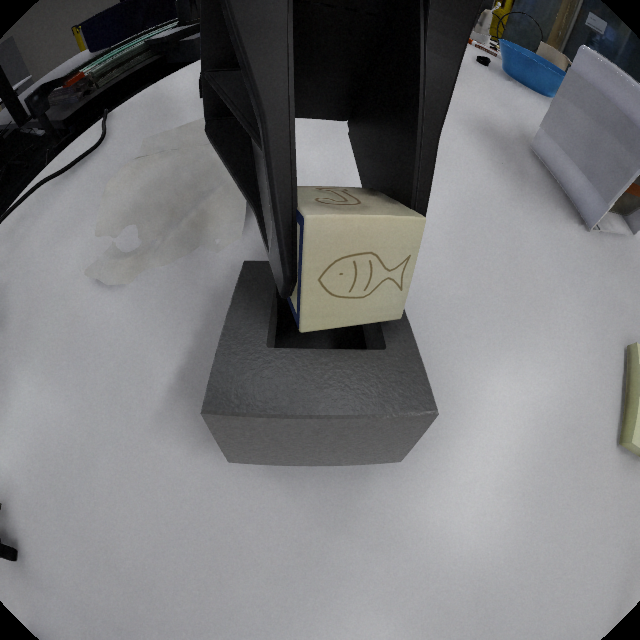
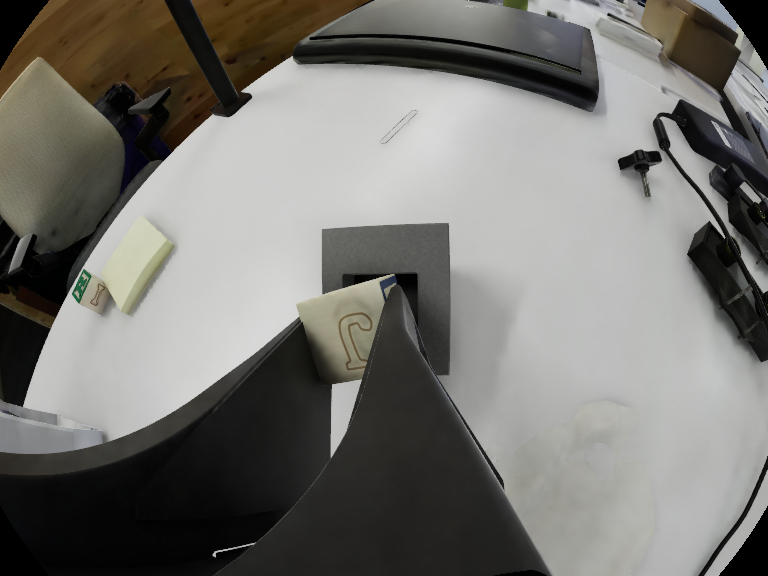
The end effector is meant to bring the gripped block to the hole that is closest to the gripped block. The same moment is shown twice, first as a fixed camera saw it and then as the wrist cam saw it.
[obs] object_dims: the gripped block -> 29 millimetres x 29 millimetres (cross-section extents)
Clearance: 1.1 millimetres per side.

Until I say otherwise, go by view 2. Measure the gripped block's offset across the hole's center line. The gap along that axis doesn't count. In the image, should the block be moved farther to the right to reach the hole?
Yes
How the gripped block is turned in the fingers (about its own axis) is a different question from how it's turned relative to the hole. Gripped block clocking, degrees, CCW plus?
+2°
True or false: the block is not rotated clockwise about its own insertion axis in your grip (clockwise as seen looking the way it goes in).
True
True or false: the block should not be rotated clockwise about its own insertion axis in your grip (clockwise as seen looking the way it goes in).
False
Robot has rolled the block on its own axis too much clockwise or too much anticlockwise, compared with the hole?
anticlockwise
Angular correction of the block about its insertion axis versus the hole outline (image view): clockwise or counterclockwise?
clockwise
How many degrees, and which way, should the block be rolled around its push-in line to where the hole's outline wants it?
15° clockwise.
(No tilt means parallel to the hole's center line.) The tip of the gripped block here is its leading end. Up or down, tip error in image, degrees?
Up 5°
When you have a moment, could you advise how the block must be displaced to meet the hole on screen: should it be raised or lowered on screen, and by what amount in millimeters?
Raised, 2.5 mm
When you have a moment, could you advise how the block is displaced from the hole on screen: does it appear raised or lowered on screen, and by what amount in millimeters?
Lowered, 2.5 mm
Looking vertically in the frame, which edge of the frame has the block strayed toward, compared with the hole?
The bottom edge
